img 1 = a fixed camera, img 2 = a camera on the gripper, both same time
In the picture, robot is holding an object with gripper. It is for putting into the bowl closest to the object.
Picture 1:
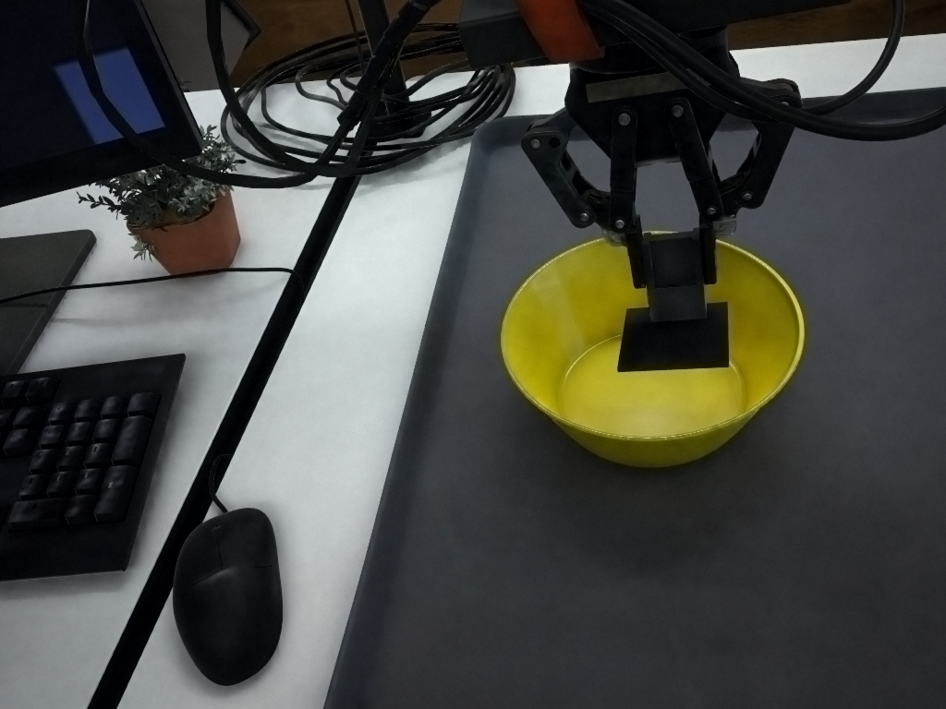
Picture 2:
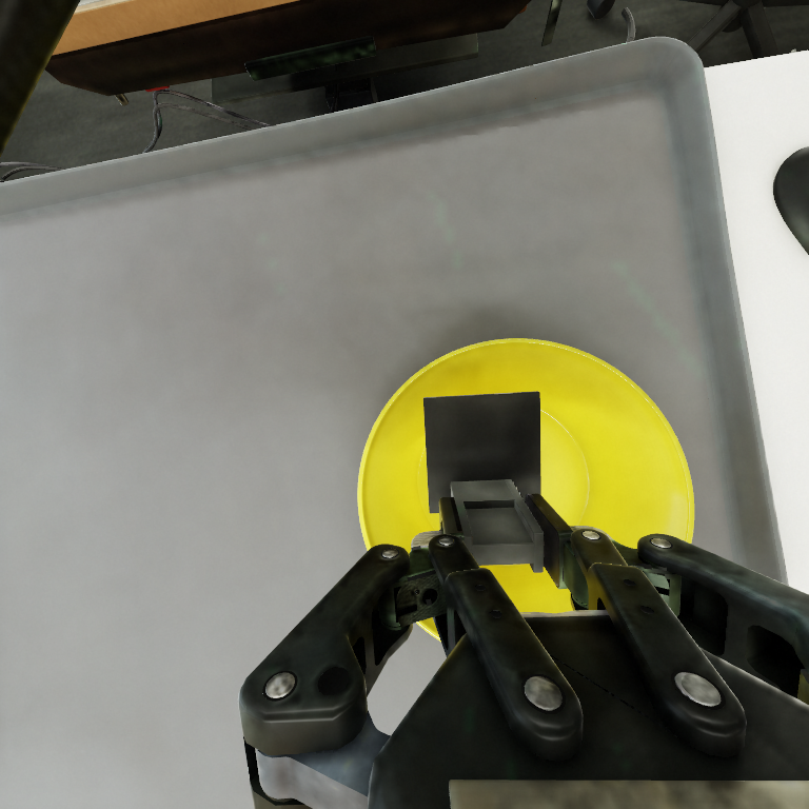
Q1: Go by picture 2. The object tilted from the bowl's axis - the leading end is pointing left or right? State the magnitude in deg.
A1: 6 degrees left
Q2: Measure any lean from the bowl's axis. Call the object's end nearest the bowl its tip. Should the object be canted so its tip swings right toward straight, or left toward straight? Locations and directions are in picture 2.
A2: Right
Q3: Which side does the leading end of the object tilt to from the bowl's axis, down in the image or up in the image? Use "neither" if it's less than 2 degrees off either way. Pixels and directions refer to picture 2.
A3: Up
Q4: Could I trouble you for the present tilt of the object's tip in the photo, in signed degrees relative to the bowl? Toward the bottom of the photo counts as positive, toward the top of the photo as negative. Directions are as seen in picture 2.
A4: -16°
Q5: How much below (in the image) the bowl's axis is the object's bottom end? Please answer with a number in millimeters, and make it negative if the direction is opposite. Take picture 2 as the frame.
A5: -26.8
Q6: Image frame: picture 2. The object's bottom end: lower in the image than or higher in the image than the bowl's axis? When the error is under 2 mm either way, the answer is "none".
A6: Higher
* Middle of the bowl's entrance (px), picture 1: [646, 322]
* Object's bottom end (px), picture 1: [674, 342]
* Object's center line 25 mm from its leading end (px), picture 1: [670, 302]
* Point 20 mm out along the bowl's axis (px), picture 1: [645, 298]
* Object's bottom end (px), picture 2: [481, 451]
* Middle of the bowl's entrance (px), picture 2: [515, 499]
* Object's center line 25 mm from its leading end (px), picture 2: [491, 470]
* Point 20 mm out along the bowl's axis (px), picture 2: [522, 507]
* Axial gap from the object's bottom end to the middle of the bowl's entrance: 11.8 mm
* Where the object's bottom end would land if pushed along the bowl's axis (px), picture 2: [479, 449]
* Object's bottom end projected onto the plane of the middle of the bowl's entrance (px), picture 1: [675, 356]
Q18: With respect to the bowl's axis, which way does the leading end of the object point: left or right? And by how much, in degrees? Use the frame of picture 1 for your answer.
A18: 4 degrees right
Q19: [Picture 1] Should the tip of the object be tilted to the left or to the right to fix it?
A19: The tip should be tilted to the left.
